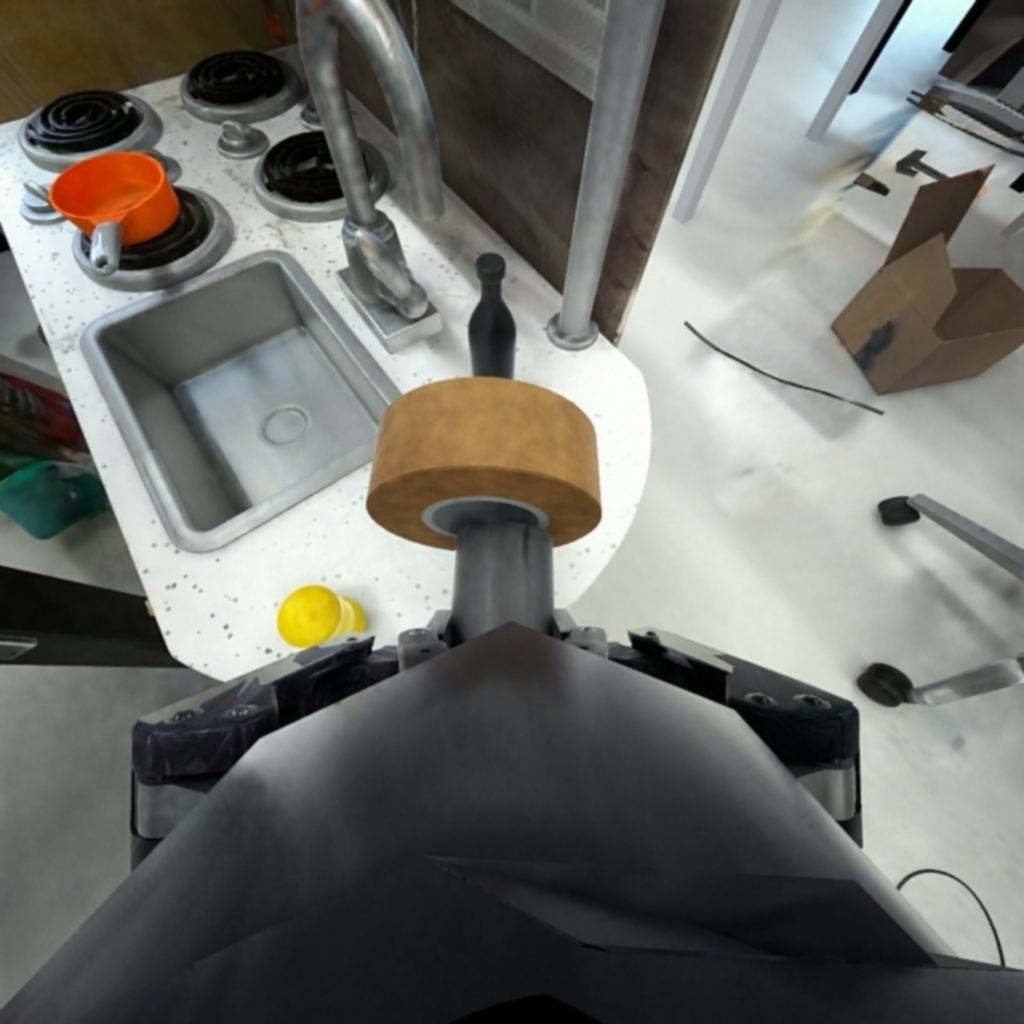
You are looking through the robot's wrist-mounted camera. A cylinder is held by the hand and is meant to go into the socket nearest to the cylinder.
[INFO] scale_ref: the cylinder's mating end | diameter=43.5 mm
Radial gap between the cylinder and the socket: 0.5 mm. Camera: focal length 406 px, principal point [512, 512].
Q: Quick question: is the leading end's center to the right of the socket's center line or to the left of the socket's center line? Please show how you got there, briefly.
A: Leading end at [504, 538], socket at [485, 522]
Gap along the axis ≈ 1.5 mm
Pushed straight in, it lands at [504, 535]
Its miss has a component of 19.6 px right
Scale that way ≈ 2.29 px/mm
Offset = 19.6 / 2.29 = 8.6 mm
Final answer: Right

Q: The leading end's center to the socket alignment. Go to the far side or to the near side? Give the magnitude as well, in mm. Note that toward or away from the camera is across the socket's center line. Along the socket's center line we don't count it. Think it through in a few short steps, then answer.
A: Leading end at [504, 538], socket at [485, 522]
Gap along the axis ≈ 1.5 mm
Pushed straight in, it lands at [504, 535]
Its miss has a component of 12.5 px to the far side
Scale that way ≈ 0.78 px/mm
Offset = 12.5 / 0.78 = 16.0 mm
Final answer: Near side, 16.0 mm
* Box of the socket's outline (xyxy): [431, 500, 538, 538]
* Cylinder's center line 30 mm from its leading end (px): [503, 605]
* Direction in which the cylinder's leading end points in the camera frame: [0.01, -0.92, 0.38]
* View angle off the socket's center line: 69°
